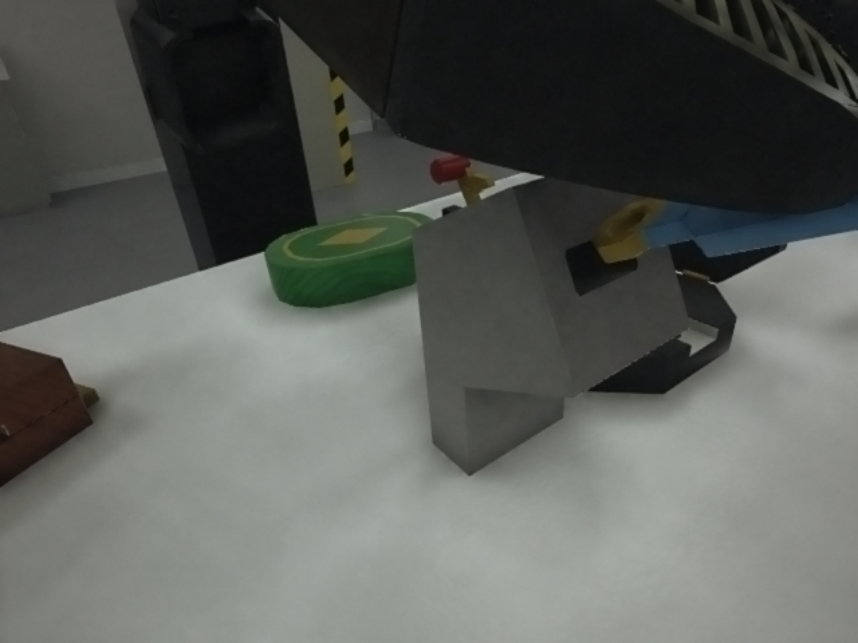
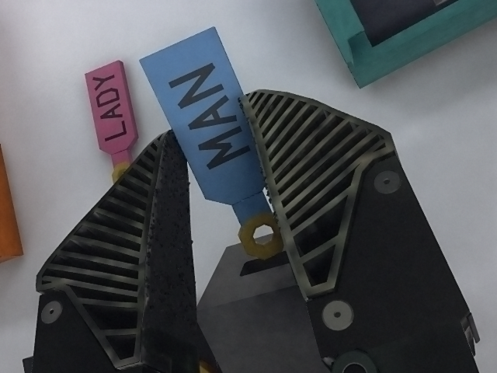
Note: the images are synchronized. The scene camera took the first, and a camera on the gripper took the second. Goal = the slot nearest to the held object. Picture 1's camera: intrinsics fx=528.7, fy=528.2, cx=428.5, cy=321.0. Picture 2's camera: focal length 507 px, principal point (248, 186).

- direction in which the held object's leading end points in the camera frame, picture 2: [0.39, 0.88, 0.28]
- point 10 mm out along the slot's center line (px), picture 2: (257, 234)
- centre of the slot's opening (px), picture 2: (269, 261)
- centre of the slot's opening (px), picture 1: (603, 260)
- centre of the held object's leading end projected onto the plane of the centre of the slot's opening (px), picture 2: (277, 266)
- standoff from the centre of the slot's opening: 4.5 mm
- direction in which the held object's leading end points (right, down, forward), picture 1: [-0.49, 0.07, 0.87]
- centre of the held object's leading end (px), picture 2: (272, 254)
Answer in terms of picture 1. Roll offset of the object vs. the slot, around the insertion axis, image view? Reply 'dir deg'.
ccw 23
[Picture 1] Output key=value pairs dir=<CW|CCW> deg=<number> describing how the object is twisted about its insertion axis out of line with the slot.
dir=CCW deg=23
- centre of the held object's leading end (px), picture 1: (602, 237)
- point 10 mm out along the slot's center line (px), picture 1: (645, 252)
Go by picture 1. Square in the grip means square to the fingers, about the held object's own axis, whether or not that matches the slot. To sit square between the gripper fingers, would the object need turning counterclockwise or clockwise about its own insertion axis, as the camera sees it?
Clockwise
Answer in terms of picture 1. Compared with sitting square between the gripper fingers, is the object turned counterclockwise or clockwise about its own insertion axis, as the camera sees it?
Counterclockwise
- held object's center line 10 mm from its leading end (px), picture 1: (646, 225)
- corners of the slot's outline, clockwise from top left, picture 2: (244, 262), (299, 246), (296, 261), (238, 277)
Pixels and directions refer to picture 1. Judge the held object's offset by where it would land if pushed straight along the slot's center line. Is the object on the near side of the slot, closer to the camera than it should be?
Yes
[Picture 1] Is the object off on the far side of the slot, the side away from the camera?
No
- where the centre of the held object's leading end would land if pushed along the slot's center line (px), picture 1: (584, 241)
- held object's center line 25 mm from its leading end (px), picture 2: (239, 181)
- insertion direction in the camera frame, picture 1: [-0.49, 0.05, 0.87]
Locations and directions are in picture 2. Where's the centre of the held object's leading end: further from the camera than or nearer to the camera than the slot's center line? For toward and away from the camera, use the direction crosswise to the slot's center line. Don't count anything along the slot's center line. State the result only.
nearer
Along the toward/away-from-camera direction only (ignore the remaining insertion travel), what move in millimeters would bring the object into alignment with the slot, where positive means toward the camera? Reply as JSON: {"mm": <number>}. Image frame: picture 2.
{"mm": -5.9}
